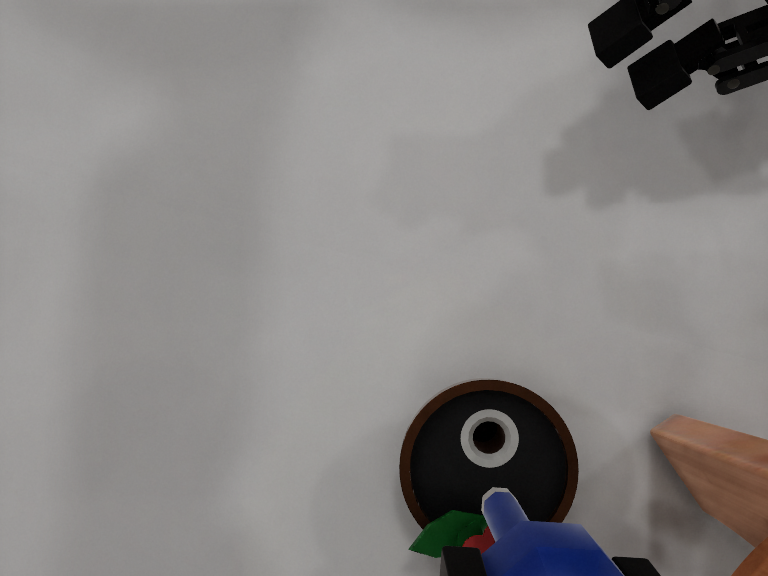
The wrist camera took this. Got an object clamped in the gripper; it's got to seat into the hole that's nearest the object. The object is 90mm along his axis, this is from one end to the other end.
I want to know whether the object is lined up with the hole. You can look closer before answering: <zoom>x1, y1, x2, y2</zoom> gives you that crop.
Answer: <zoom>350, 366, 560, 576</zoom>
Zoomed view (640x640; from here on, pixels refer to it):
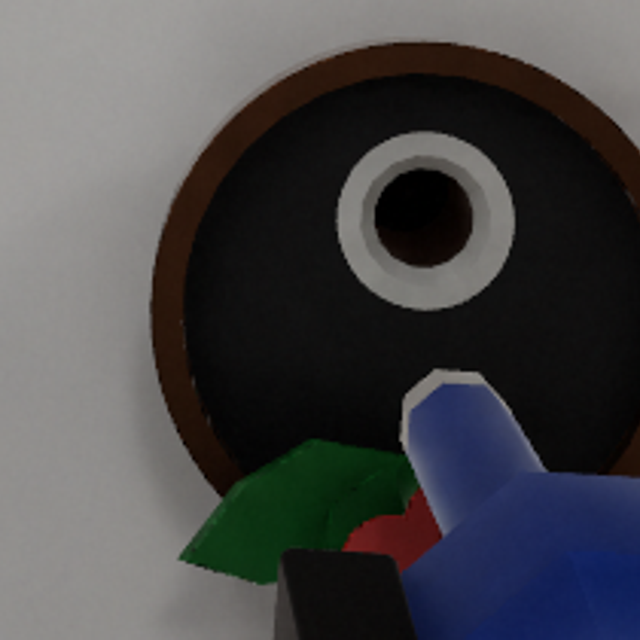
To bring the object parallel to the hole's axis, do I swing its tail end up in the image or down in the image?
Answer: up
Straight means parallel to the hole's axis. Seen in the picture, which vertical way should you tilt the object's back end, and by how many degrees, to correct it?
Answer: Up, 6°
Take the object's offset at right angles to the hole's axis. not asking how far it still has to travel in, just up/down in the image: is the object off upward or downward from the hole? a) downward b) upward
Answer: a
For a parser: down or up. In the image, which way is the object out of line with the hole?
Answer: down
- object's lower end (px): (448, 413)
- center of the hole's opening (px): (425, 221)
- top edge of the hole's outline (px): (425, 159)
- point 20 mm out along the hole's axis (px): (440, 243)
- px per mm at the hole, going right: 8.1
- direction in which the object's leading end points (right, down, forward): [-0.03, -0.06, 1.00]
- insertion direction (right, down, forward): [0.04, 0.04, 1.00]
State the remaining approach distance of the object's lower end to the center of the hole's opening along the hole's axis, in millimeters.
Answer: Hard to tell from nearly end-on: about 57 to 91 mm. A look from the side would settle it.
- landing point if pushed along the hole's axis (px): (394, 296)
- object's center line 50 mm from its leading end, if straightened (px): (509, 544)
